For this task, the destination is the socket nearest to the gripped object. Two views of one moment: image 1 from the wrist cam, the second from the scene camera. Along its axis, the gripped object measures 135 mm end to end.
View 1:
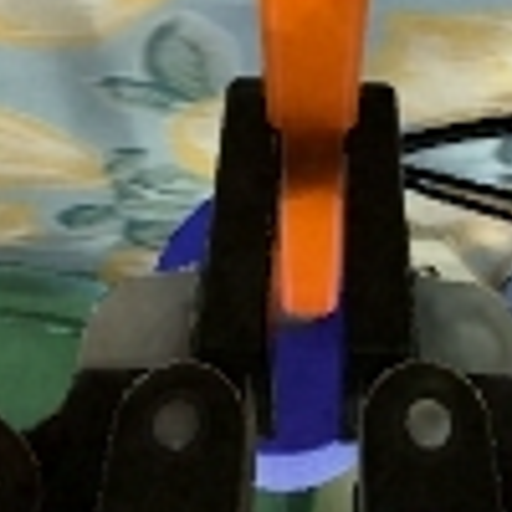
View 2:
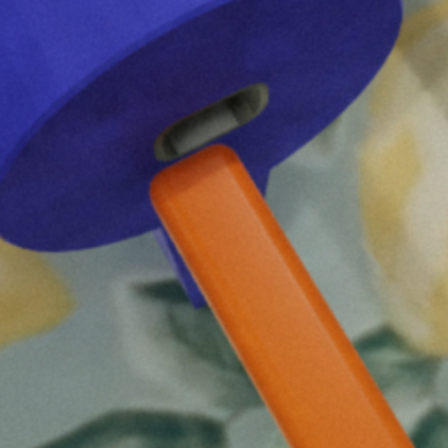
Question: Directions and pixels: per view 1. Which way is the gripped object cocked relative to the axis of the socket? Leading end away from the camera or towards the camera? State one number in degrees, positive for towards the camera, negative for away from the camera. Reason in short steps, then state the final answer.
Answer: Leading end at (309, 299)
50 mm back along its center line: (310, 211)
If it were straight, that would be at (311, 208)
The difference has a component of 2.7 px towards the camera
At about 6.31 px/mm, that's 2.7 / 6.31 = 0.4 mm
Its tail end leans asin(0.4 / 50) = 0° that way
Final answer: 0
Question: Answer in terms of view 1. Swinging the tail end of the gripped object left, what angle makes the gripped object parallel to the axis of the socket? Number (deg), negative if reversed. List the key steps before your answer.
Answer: Leading end at (309, 299)
50 mm back along its center line: (310, 211)
If it were straight, that would be at (311, 208)
The difference has a component of 0.5 px left
At about 6.51 px/mm, that's 0.5 / 6.51 = 0.1 mm
Its tail end leans asin(0.1 / 50) = 0° that way
Final answer: 0
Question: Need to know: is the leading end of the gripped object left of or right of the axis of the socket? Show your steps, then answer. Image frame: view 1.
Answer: Leading end at (309, 299), socket at (283, 303)
Gap along the axis ≈ 3.0 mm
Pushed straight in, it lands at (309, 303)
Its miss has a component of 25.9 px right
Scale that way ≈ 5.03 px/mm
Offset = 25.9 / 5.03 = 5.1 mm
Final answer: Right
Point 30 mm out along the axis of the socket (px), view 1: (280, 255)
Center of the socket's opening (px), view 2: (212, 122)
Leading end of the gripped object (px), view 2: (185, 163)
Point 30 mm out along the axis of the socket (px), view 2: (342, 339)
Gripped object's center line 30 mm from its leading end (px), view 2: (316, 387)
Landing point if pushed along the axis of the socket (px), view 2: (173, 142)
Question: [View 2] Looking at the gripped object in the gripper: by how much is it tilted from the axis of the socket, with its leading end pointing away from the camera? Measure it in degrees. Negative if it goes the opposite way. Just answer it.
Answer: 0
